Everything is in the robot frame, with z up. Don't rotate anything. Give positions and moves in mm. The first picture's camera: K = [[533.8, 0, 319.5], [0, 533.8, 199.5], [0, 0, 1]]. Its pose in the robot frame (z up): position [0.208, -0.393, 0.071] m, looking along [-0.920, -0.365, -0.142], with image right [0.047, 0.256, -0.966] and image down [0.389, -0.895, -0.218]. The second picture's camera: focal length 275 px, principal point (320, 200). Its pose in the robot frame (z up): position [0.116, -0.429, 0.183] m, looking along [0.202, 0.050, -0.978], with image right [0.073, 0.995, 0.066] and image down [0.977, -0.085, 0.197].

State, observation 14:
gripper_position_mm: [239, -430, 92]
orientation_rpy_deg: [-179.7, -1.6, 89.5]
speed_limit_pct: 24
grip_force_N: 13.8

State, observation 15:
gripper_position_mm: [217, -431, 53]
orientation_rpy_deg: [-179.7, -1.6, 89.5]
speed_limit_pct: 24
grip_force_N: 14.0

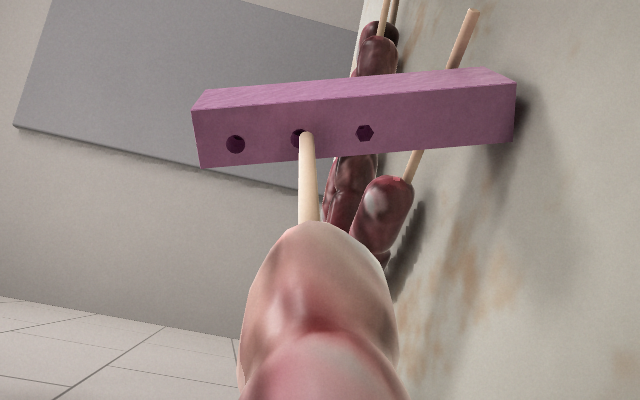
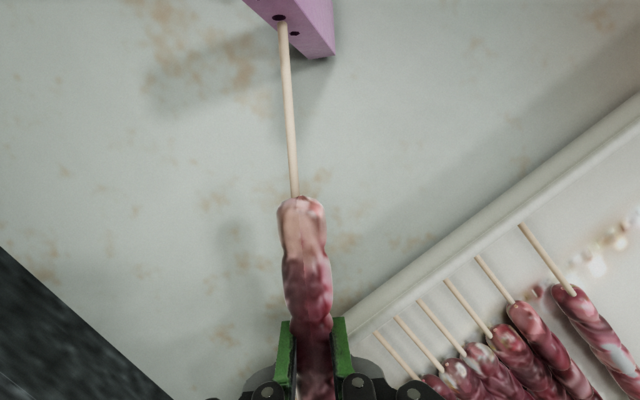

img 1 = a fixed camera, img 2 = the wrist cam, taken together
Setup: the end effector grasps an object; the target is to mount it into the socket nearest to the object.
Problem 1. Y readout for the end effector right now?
-431
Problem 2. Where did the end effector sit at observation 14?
[239, -430, 92]
